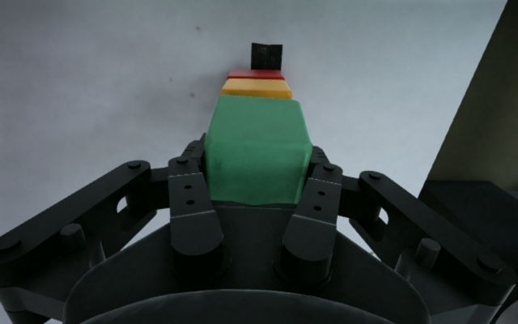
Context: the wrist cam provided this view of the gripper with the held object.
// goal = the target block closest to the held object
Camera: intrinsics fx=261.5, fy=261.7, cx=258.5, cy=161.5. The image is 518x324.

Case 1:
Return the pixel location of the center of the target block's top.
[255, 125]
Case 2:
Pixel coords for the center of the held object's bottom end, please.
[256, 131]
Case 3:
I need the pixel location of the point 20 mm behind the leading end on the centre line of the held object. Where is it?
[256, 150]
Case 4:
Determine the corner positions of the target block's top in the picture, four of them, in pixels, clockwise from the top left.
[220, 90], [292, 92], [287, 157], [222, 155]
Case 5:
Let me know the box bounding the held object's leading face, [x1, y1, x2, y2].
[217, 93, 300, 163]
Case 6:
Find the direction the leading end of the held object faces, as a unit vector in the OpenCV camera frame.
[0.00, -0.62, 0.78]
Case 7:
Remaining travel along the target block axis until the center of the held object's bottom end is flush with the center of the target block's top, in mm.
18 mm
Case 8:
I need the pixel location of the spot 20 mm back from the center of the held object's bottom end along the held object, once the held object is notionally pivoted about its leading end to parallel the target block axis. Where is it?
[256, 144]
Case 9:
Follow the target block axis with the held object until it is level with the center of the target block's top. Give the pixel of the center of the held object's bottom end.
[256, 123]
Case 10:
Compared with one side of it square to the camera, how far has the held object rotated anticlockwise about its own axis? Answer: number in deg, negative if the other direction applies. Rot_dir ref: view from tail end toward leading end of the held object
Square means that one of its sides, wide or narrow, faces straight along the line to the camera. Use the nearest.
-3
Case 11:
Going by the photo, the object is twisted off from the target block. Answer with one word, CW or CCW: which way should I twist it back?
CCW
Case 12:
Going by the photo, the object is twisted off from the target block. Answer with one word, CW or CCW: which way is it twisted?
CW
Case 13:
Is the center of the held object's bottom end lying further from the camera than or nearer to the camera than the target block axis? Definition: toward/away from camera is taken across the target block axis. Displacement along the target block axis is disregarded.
nearer
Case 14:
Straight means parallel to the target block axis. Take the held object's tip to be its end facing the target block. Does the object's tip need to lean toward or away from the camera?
It needs to lean away from the camera.
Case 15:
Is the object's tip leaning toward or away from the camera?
It's leaning toward the camera.
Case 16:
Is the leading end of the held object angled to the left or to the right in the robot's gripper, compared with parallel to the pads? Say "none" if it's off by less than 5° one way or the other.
none
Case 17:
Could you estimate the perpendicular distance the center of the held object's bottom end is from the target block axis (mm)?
2
